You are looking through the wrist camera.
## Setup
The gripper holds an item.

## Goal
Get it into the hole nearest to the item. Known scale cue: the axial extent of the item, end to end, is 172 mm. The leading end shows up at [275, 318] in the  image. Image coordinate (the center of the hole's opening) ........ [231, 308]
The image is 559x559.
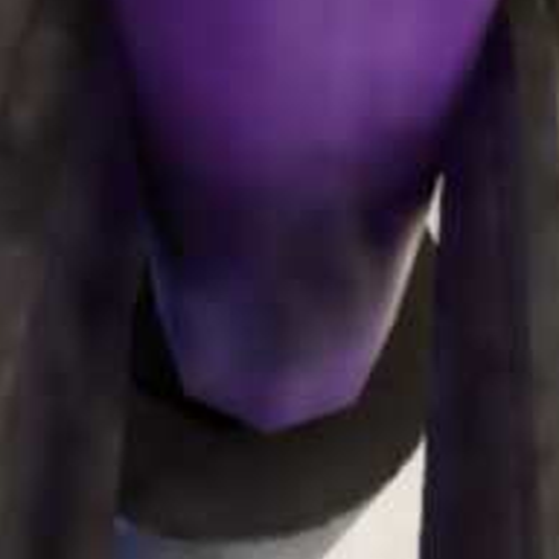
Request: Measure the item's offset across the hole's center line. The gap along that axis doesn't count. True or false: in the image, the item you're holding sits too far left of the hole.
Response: False
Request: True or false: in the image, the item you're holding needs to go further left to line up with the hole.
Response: True
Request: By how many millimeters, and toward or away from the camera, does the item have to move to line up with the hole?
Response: 1.2 mm away from the camera.
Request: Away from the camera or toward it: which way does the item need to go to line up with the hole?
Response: away
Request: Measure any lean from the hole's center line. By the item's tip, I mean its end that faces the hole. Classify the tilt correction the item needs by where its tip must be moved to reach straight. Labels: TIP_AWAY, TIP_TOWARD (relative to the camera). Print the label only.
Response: TIP_TOWARD
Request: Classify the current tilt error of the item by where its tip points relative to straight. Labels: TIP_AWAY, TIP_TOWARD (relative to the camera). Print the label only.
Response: TIP_AWAY
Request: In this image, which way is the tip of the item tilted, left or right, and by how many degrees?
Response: Right, 5 degrees
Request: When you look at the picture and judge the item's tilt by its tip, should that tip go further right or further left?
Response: The tip should go further left.
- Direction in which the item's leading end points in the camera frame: [-0.08, 0.38, 0.92]
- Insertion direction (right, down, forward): [-0.18, 0.41, 0.89]
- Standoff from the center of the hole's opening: 4.3 mm
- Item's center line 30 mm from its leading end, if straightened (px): [356, 114]
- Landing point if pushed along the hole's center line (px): [267, 338]
